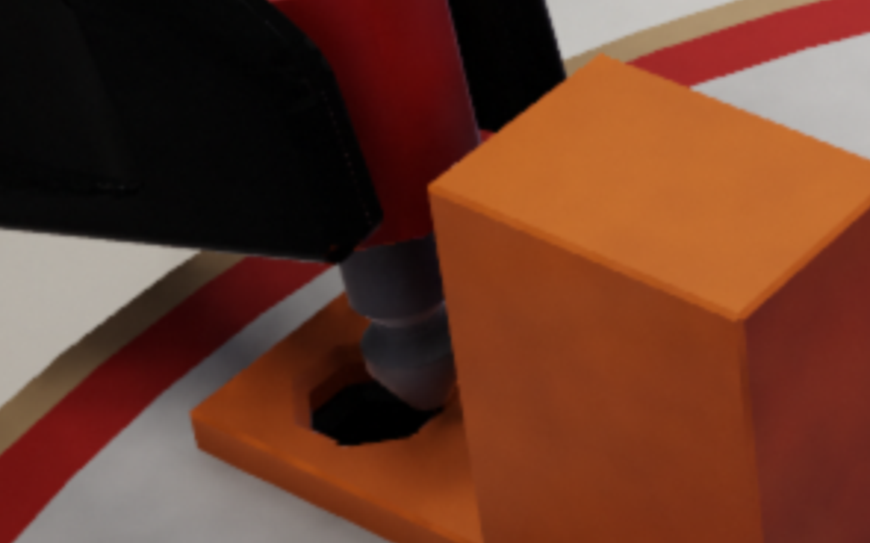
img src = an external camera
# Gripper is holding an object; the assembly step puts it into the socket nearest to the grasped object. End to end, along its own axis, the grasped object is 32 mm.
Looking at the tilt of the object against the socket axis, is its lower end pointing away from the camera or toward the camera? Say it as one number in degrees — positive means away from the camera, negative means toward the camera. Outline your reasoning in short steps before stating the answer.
If it were straight, the object would be seen about 49° from end-on
It's seen about 53° from end-on
Its tail end leans 53 - 49 = 4° away from the camera, so its lower end points toward the camera
Answer: -4
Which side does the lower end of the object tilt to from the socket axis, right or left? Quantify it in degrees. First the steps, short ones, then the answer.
Lower end at (431,399)
20 mm back along its center line: (356,113)
If it were straight, that would be at (383,123)
The difference has a component of 25.2 px left
At about 19.1 px/mm, that's 25.2 / 19.1 = 1.3 mm
Its tail end leans asin(1.3 / 20) = 4° that way, so its lower end points right
Answer: right, 4°
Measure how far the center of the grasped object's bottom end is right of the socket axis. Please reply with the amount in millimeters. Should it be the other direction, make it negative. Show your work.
Lower end at (431,399), socket at (375,390)
Gap along the axis ≈ 1.4 mm
Pushed straight in, it lands at (434,418)
Its miss has a component of 53.4 px right
Scale that way ≈ 17.82 px/mm
Offset = 53.4 / 17.82 = 3.0 mm
Answer: 3.0
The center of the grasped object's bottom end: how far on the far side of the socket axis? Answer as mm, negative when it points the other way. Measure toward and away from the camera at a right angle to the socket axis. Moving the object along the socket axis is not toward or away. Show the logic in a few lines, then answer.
Lower end at (431,399), socket at (375,390)
Gap along the axis ≈ 1.4 mm
Pushed straight in, it lands at (434,418)
Its miss has a component of 38.0 px toward the camera
Scale that way ≈ 11.27 px/mm
Offset = 38.0 / 11.27 = 3.4 mm
Answer: -3.4
